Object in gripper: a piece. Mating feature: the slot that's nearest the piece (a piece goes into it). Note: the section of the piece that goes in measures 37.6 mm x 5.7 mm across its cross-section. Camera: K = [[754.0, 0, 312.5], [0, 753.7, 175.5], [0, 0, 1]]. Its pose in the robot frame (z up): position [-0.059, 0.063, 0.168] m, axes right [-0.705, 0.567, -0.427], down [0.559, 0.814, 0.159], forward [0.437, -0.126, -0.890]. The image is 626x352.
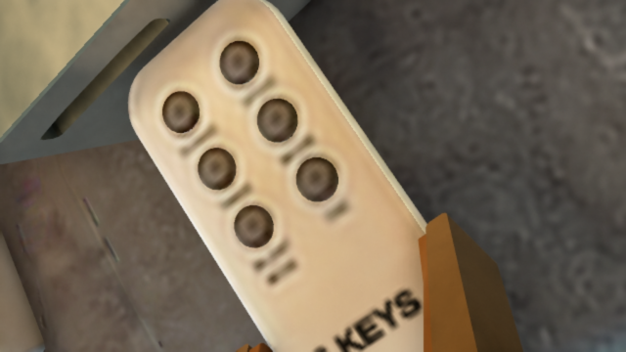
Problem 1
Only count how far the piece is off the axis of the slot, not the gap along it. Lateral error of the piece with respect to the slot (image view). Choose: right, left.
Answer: Right
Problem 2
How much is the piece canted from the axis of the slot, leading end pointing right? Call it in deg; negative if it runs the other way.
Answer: 1.2
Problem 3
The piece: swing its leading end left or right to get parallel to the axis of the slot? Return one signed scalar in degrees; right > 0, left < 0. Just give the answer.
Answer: -1.2
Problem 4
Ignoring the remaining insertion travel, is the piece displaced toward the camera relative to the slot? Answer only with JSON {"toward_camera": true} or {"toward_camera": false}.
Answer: {"toward_camera": true}
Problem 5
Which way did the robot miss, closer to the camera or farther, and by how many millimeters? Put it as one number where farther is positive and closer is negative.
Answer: -4.3 mm
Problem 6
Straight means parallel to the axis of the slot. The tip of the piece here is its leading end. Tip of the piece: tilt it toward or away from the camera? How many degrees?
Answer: Toward, 1.7°
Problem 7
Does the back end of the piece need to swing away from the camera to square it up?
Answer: Yes
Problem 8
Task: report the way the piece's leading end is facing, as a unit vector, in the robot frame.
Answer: [0.00, -1.00, -0.04]
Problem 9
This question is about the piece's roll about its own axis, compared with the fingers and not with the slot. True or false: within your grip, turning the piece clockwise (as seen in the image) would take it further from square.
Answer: True
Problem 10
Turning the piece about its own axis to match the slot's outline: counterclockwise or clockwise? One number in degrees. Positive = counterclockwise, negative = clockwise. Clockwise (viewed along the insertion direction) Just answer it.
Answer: 6.9
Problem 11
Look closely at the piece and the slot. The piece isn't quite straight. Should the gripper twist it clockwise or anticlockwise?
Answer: anticlockwise
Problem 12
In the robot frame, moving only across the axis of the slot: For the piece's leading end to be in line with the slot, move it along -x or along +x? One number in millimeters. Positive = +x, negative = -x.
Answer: 17.4
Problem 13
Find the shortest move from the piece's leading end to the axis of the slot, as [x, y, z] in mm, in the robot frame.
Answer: [17.4, 0.0, 5.8]
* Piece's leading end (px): (181, 36)
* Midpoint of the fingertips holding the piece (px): (356, 312)
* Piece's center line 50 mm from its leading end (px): (324, 252)
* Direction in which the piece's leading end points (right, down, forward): [-0.55, -0.82, 0.16]
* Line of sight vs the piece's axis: 66.9 degrees
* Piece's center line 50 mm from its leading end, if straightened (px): (328, 250)
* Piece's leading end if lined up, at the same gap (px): (108, 93)
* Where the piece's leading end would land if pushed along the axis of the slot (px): (173, 26)
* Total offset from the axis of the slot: 18.3 mm
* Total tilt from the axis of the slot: 2.1 degrees
